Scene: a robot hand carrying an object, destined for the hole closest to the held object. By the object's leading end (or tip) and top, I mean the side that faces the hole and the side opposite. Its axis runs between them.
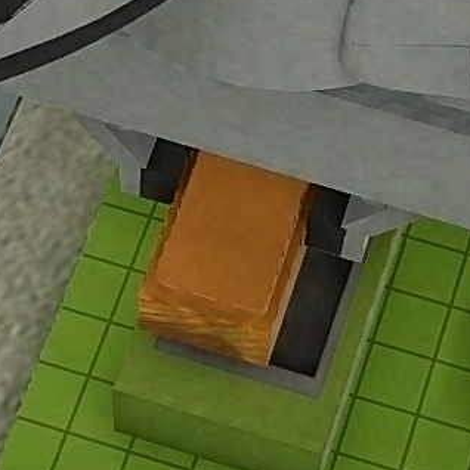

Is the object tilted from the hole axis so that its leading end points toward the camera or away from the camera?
Away
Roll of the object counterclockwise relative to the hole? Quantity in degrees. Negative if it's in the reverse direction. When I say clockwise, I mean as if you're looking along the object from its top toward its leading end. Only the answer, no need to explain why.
+1
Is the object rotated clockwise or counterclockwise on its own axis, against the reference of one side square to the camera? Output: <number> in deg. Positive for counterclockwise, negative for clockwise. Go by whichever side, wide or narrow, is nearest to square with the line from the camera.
-14
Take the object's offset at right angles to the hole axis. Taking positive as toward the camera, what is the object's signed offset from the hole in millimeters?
+4.1 mm
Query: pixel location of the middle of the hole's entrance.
[284, 236]
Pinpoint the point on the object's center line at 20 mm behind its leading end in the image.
[245, 195]
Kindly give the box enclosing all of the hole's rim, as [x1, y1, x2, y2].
[170, 104, 393, 378]
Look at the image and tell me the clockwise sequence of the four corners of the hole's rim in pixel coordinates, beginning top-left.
[257, 104], [393, 144], [314, 378], [170, 334]
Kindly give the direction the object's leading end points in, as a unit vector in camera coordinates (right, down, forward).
[-0.02, 0.43, 0.90]
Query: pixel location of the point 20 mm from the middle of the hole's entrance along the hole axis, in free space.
[288, 197]
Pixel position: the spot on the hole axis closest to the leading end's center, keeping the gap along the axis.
[286, 222]
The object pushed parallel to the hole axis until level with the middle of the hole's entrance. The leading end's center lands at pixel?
[241, 248]
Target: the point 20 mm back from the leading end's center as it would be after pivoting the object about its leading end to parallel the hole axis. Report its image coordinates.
[245, 193]
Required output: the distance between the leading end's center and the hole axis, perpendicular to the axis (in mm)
11.1 mm
